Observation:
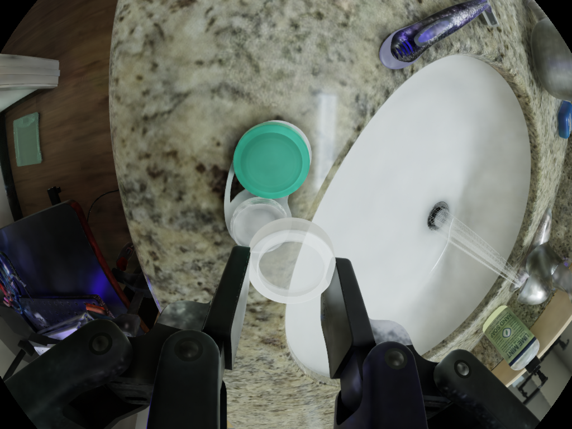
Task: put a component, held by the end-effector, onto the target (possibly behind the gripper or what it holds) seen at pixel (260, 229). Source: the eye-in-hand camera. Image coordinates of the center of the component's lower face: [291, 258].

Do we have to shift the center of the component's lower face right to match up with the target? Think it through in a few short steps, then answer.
Leading end at [291, 258], target at [260, 229]
Gap along the axis ≈ 24.5 mm
Pushed straight on, it lands at [282, 227]
Its miss has a component of 22.0 px right
Scale that way ≈ 2.19 px/mm
Offset = 22.0 / 2.19 = 10.0 mm
Answer: No
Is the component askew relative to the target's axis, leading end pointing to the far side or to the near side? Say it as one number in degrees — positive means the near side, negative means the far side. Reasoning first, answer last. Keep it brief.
Leading end at [291, 258]
10 mm back along its center line: [291, 273]
If it were straight, that would be at [296, 275]
The difference has a component of 2.8 px to the near side
At about 2.27 px/mm, that's 2.8 / 2.27 = 1.2 mm
Its rear end leans asin(1.2 / 10) = 7° that way, so its leading end points to the far side
Answer: -7
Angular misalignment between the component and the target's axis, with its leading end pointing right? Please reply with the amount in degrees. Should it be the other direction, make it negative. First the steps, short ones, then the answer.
Leading end at [291, 258]
10 mm back along its center line: [291, 273]
If it were straight, that would be at [296, 275]
The difference has a component of 4.0 px left
At about 3.04 px/mm, that's 4.0 / 3.04 = 1.3 mm
Its rear end leans asin(1.3 / 10) = 7° that way, so its leading end points right
Answer: +7
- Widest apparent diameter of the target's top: 59 px
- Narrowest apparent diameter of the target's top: 52 px
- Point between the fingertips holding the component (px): [288, 273]
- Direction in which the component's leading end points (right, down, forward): [0.00, -0.32, 0.95]
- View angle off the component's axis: 30°
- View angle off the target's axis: 28°
